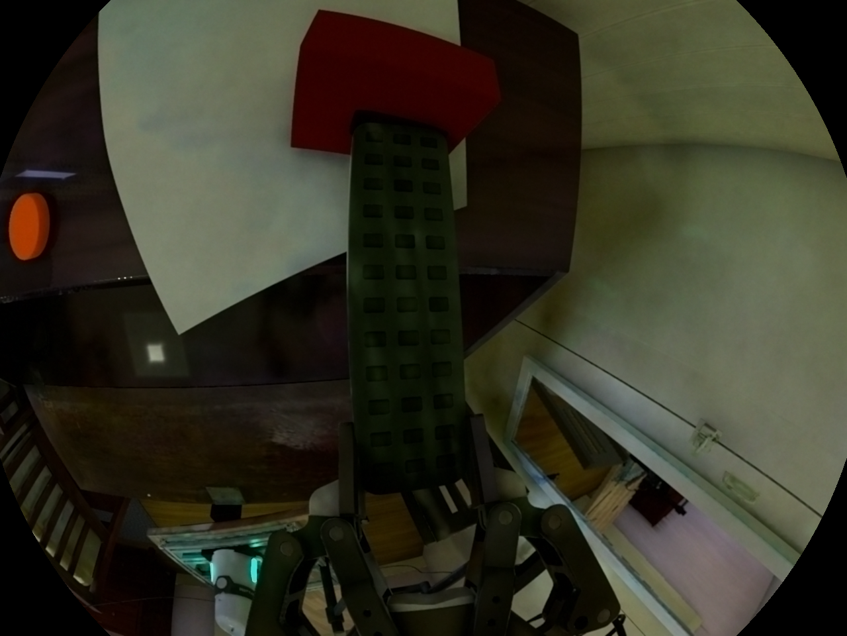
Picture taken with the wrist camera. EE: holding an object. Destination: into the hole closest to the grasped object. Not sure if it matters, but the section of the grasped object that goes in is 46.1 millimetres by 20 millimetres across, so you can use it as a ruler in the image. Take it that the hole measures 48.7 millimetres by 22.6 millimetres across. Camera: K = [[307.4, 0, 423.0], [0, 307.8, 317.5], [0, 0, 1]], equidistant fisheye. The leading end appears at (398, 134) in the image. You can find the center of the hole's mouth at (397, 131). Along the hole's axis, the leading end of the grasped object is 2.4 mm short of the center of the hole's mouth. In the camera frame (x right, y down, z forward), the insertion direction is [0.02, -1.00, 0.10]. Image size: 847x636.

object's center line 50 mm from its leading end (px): (399, 222)
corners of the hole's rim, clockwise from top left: (356, 107), (450, 131), (432, 153), (346, 135)
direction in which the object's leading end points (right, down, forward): [-0.04, -1.00, 0.08]
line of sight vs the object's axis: 51°
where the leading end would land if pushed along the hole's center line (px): (398, 131)
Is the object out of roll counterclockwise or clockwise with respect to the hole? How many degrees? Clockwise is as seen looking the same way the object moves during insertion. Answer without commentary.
counterclockwise, 7°
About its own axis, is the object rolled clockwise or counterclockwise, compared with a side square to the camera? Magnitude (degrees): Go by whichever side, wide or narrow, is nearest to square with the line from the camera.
clockwise, 12°
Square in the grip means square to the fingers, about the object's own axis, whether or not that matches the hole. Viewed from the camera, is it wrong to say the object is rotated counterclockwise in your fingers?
Yes
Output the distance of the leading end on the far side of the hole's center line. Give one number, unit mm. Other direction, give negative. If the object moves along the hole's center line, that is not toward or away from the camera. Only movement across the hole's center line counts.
-0.4
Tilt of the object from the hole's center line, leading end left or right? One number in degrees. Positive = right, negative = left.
-4
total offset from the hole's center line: 0.5 mm
